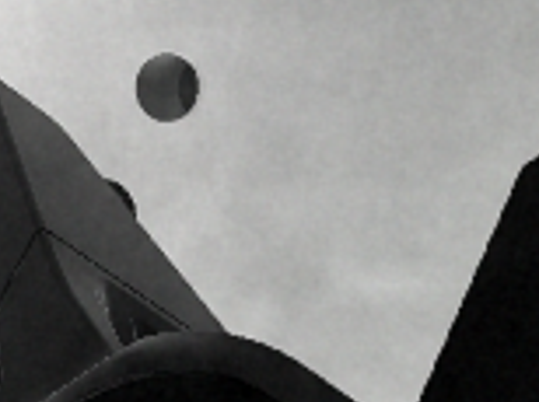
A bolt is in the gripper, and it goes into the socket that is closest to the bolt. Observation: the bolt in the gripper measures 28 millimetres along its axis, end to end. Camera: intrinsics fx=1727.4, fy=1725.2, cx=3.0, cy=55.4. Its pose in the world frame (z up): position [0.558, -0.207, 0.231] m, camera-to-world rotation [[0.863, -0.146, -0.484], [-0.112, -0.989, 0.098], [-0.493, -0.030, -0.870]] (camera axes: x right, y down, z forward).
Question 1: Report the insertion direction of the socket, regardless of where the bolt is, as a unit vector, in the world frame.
[0.00, 0.00, -1.00]
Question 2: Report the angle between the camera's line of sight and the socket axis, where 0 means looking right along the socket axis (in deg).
24
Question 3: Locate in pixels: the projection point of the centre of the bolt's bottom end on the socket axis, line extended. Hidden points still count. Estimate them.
(15, 81)
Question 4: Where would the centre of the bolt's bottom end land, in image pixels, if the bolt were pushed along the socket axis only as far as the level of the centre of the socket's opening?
(244, 199)
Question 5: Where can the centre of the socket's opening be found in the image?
(166, 87)
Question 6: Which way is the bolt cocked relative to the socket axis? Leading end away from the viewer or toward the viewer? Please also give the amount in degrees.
Hard to tell from this view: somewhere between 9° toward and 24° away. I'd look again from closer, or from another side.
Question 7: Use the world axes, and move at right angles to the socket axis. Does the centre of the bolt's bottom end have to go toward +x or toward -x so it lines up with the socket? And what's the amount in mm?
9 mm -x
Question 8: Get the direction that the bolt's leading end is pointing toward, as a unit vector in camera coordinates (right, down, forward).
[0.50, 0.09, 0.86]
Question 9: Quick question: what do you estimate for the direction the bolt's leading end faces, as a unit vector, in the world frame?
[0.00, -0.06, -1.00]
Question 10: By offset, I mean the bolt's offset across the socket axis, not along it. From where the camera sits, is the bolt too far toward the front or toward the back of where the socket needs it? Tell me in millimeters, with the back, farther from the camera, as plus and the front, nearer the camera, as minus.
-10 mm
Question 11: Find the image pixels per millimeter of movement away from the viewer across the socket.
6.9
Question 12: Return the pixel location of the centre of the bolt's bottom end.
(103, 215)
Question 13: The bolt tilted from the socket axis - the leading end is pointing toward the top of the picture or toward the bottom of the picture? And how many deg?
Hard to tell from this view: probably between 10° up and 23° down. I'd look again from closer, or from another side.
